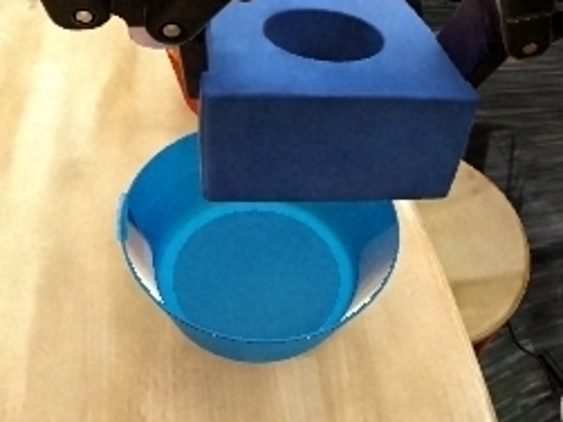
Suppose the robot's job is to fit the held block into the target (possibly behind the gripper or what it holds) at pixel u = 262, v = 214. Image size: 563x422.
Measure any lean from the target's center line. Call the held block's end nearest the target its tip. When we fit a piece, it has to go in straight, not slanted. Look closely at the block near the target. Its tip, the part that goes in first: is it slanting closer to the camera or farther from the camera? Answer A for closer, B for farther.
A
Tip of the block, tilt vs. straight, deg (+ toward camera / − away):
6.9°
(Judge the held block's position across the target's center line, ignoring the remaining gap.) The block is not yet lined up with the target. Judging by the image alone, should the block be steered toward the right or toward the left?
Toward the left
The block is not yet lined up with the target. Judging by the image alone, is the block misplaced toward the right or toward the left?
Toward the right
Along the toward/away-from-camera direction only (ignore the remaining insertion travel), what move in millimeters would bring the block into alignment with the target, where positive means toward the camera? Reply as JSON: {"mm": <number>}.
{"mm": -3.8}
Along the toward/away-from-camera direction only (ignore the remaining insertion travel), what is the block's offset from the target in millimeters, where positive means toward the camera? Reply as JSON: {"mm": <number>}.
{"mm": 3.8}
